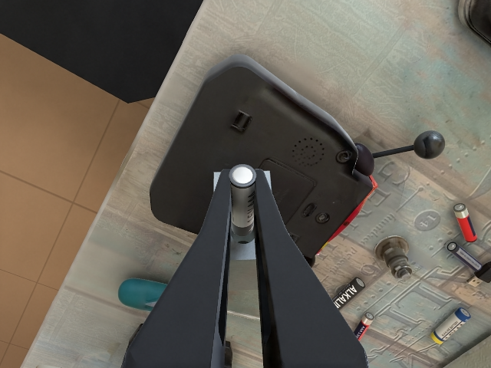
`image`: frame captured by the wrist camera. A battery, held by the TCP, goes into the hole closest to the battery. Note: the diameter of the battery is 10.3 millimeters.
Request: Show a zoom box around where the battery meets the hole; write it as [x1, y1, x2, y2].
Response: [210, 180, 310, 280]
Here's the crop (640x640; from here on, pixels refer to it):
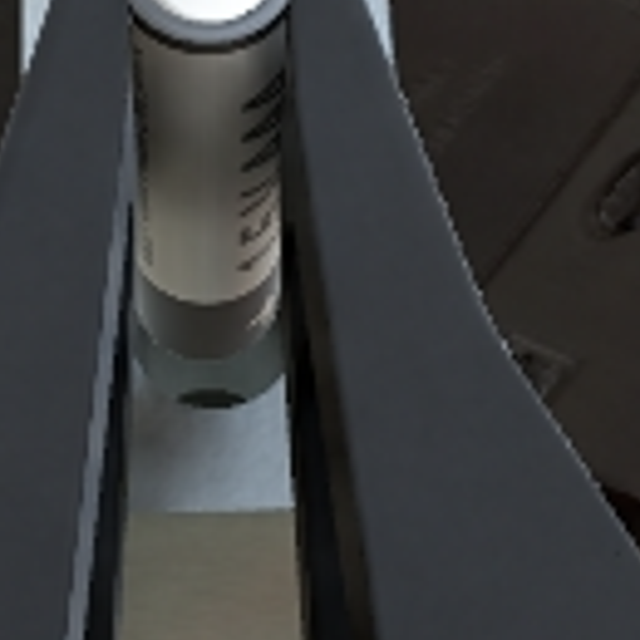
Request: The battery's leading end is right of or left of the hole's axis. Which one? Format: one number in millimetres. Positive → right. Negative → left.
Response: -1
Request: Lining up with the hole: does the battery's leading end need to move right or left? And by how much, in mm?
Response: 1 mm right
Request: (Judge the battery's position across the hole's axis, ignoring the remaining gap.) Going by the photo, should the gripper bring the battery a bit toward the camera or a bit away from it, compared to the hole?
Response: A bit away from the camera, 3 mm.
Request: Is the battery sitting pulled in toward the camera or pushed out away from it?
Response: Pulled in toward the camera, 3 mm.
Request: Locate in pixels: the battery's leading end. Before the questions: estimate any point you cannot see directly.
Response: (206, 306)
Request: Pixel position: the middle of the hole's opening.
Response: (214, 332)
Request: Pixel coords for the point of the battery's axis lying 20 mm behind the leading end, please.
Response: (206, 173)
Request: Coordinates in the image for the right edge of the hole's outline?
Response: (296, 335)
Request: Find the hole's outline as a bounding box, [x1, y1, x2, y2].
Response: [132, 259, 295, 408]
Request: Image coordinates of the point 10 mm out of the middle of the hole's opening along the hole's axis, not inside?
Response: (216, 275)
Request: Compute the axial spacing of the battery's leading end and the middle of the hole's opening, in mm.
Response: 10
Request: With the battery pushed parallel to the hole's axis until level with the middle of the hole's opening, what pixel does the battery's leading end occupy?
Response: (204, 362)
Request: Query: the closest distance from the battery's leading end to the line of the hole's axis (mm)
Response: 3
